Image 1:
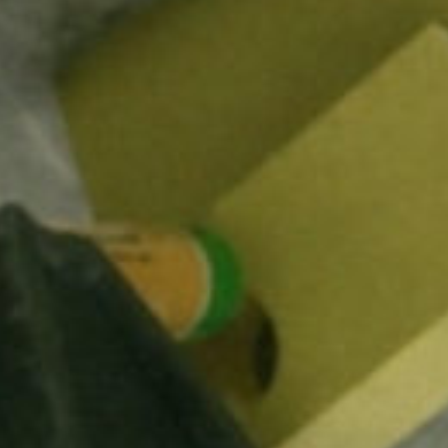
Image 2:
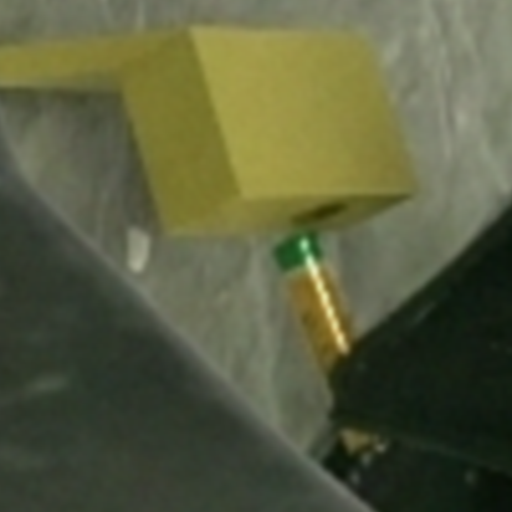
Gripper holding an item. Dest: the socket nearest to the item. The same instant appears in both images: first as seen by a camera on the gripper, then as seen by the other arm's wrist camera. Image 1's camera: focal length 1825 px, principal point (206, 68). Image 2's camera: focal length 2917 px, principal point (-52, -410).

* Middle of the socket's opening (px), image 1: (210, 351)
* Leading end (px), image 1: (202, 280)
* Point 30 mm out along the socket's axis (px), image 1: (52, 343)
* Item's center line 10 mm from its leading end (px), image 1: (141, 283)
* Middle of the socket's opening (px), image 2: (317, 214)
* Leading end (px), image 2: (291, 234)
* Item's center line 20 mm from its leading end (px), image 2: (329, 330)
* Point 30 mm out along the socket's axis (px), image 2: (363, 360)
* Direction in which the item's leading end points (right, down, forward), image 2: [-0.34, -0.88, 0.32]
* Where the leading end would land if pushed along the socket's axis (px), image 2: (287, 223)
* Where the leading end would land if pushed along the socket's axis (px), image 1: (212, 282)

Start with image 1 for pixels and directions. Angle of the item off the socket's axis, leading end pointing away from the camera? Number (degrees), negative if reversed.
-7

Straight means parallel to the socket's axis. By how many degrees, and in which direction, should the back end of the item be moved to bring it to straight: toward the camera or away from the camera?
7°, toward the camera

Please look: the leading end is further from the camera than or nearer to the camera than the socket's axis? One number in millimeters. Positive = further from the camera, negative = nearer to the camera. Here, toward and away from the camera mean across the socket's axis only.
0.4

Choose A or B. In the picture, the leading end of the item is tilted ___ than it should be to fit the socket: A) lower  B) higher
B

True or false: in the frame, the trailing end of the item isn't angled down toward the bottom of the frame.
False

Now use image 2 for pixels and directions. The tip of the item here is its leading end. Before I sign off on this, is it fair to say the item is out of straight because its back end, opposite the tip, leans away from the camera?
Yes

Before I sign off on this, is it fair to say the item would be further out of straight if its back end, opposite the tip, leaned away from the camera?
Yes
